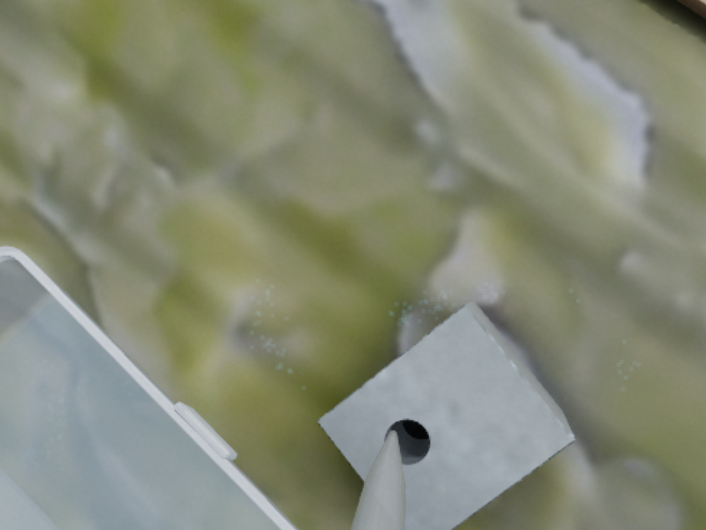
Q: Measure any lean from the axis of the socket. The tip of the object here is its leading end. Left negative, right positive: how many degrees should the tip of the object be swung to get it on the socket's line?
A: 5°

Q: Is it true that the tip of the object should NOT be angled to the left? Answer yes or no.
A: yes

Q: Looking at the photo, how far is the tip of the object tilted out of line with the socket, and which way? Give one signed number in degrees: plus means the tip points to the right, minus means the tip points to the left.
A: -5°

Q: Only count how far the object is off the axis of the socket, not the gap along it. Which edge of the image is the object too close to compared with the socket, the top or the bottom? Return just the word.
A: top

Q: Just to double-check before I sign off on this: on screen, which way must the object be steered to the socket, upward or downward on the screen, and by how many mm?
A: Downward, 3 mm

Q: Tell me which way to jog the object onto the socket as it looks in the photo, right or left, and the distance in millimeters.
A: Right, 3 millimeters

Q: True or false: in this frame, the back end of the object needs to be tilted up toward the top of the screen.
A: True

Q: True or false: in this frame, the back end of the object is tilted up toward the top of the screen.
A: False

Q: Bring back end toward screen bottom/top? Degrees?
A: Toward screen top, 7°
